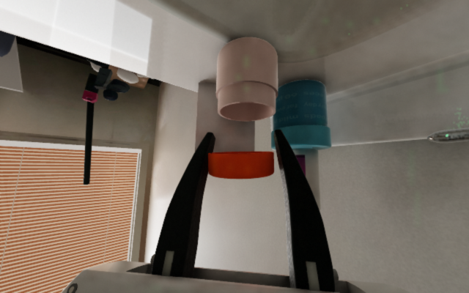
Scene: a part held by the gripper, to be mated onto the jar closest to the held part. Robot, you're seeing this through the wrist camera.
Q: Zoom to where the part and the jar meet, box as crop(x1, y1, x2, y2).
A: crop(170, 70, 300, 200)
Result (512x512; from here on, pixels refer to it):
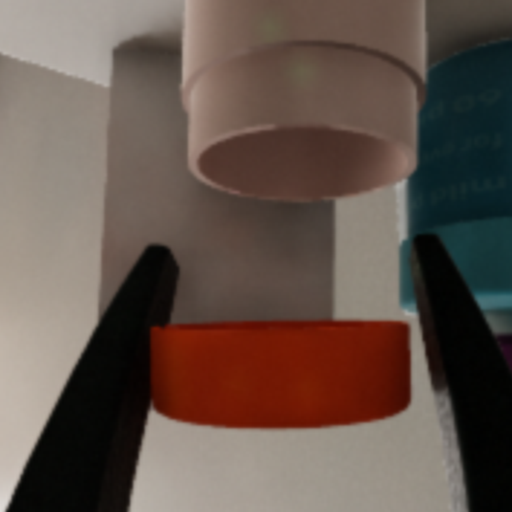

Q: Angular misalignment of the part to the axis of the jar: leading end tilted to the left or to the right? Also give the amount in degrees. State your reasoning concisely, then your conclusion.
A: Leading end at (278, 324)
10 mm back along its center line: (279, 370)
If it were straight, that would be at (278, 370)
The difference has a component of 1.7 px to the right
At about 4.64 px/mm, that's 1.7 / 4.64 = 0.4 mm
Its rear end leans asin(0.4 / 10) = 2° that way, so its leading end points to the left
Answer: left, 2°

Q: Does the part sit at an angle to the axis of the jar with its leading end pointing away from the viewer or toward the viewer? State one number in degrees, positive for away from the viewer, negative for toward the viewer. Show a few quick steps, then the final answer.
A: If it were straight, the part would be seen about 85° from end-on
It's seen about 92° from end-on
Its rear end leans 92 - 85 = 7° away from the viewer, so its leading end points toward the viewer
Answer: -7
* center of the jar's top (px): (301, 169)
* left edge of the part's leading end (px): (153, 326)
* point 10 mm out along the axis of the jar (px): (300, 212)
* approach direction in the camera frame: [0.02, -0.99, 0.12]
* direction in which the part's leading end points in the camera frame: [-0.02, -1.00, 0.00]
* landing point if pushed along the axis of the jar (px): (281, 168)
